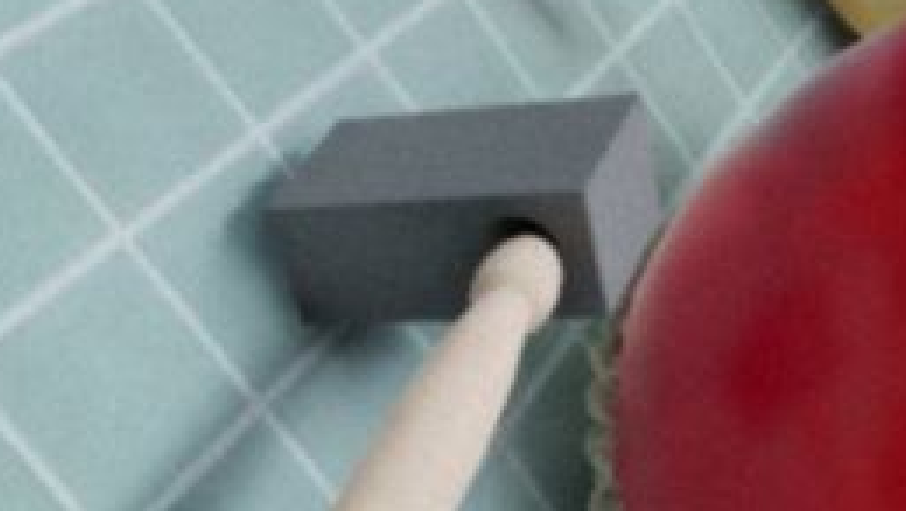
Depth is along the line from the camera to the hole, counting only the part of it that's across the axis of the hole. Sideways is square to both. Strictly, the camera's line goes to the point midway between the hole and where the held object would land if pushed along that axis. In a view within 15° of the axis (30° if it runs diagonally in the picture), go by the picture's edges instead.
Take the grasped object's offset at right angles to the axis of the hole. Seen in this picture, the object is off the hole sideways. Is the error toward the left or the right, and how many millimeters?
Toward the right, 2 mm
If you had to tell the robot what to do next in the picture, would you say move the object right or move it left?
I'd say move it left.
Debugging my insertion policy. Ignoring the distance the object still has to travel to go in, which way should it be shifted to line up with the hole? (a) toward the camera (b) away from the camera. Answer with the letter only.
b
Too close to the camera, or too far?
Too close.
